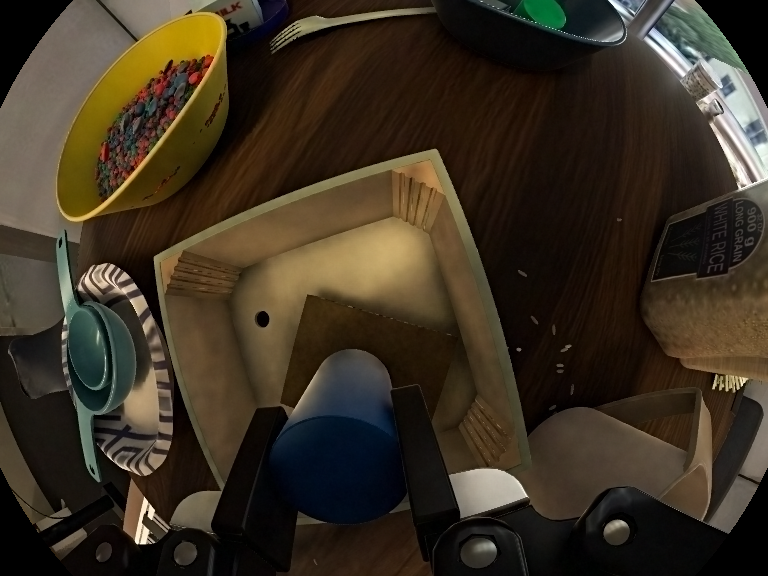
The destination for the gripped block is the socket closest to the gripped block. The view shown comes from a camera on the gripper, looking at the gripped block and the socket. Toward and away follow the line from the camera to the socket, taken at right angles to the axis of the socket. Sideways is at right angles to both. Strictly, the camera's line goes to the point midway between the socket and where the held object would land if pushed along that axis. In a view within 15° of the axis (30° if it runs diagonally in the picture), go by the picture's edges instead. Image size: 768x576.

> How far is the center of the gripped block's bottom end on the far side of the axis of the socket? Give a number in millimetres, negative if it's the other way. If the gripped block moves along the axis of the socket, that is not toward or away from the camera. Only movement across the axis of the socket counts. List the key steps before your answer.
Leading end at (352, 385), socket at (358, 384)
Gap along the axis ≈ 25.0 mm
Pushed straight in, it lands at (360, 372)
Its miss has a component of 11.9 px towards the camera
Scale that way ≈ 2.0 px/mm
Offset = 11.9 / 2.0 = 6.0 mm
So: -6.0
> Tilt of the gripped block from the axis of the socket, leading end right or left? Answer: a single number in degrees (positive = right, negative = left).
-7
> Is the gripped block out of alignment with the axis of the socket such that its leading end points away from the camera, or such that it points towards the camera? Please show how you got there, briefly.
Leading end at (352, 385)
50 mm back along its center line: (342, 454)
If it were straight, that would be at (321, 437)
The difference has a component of 5.4 px away from the camera
At about 3.63 px/mm, that's 5.4 / 3.63 = 1.5 mm
Its back end leans asin(1.5 / 50) = 2° that way, so its leading end points towards the camera
So: Towards
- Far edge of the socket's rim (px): (343, 411)
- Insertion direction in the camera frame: [0.04, 0.08, 1.00]
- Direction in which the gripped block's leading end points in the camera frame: [-0.05, -0.01, 1.00]
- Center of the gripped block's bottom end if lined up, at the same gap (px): (350, 400)
